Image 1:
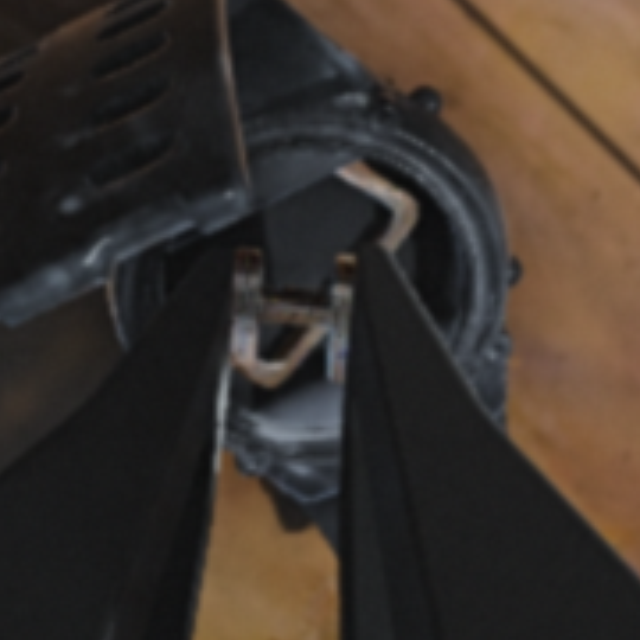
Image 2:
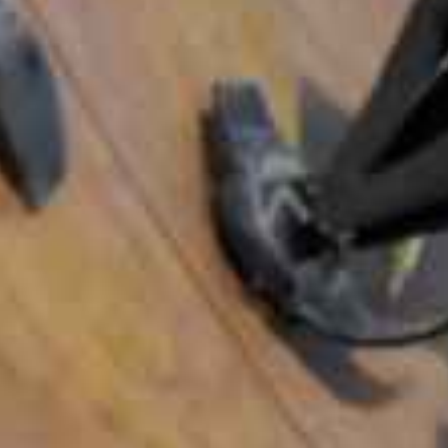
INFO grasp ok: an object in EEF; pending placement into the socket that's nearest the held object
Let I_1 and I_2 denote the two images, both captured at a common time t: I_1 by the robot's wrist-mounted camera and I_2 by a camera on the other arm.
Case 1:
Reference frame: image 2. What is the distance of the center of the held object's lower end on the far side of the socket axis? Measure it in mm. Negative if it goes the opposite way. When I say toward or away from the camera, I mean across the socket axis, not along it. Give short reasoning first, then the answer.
Image 2: leading end at (327, 219), socket at (299, 216)
Image 1: leading end at (295, 305), socket at (314, 298)
Let g be the gap along the axis, d the offset away from image 2's camera, and s the offset downward in image 2
s ≈ 4.2 mm
In image 2 it looks 6.8 mm out along the axis: 0.88 g + 0.47 d = 6.8
In image 1 it looks -2.1 mm across the axis (right is positive): -0.91 d - 0.42 s = -2.1
Solving: g = 7.5 mm, d = 0.4 mm
So: 0.4
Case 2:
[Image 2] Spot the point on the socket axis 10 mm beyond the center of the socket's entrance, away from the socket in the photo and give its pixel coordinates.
(327, 201)
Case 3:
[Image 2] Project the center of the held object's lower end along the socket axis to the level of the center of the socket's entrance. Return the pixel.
(306, 230)
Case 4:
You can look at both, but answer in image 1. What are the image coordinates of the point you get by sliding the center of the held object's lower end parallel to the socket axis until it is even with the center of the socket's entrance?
(291, 272)
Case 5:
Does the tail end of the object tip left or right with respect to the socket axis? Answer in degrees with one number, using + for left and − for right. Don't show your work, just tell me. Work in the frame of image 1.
7
